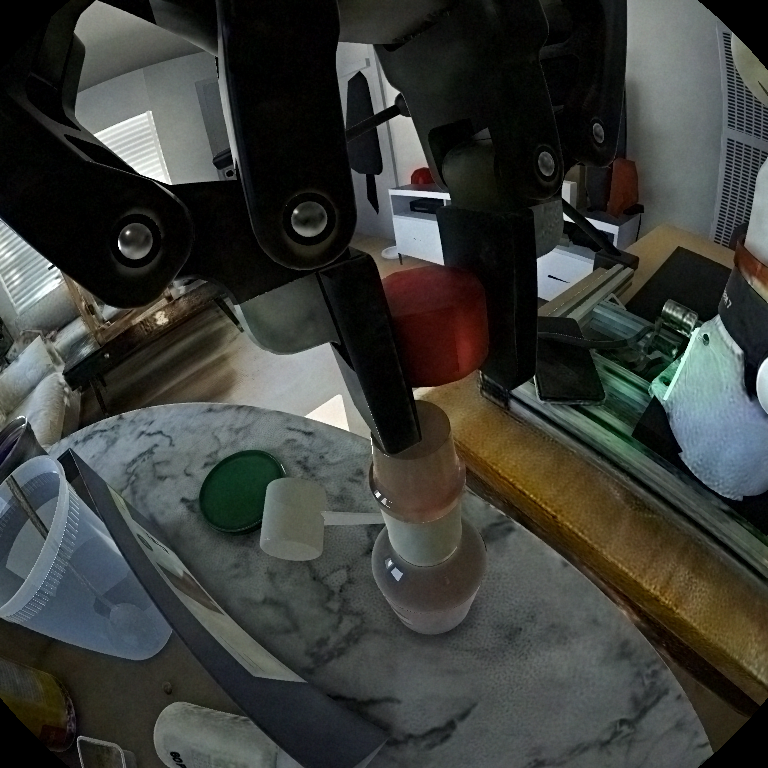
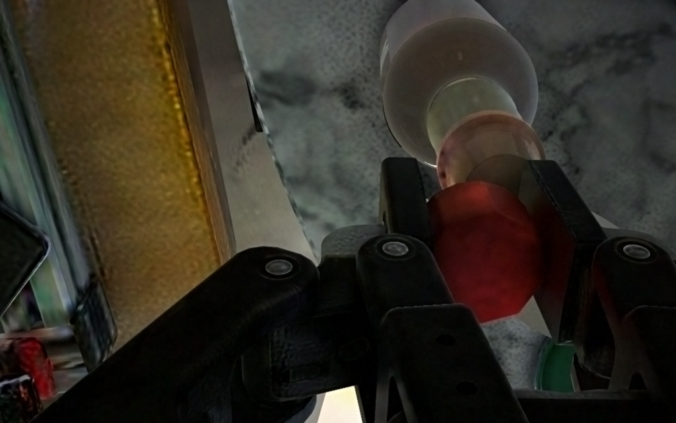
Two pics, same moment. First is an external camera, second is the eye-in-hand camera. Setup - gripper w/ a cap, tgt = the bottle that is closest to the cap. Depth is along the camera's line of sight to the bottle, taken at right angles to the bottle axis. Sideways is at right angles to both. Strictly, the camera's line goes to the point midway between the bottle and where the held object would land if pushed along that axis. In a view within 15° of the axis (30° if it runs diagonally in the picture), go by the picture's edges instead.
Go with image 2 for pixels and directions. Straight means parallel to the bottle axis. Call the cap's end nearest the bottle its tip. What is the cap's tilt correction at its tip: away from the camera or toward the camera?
The tip needs 6° away from the camera.

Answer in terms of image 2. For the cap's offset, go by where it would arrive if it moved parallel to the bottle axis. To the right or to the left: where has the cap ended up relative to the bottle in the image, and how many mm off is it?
To the left, 9.6 mm
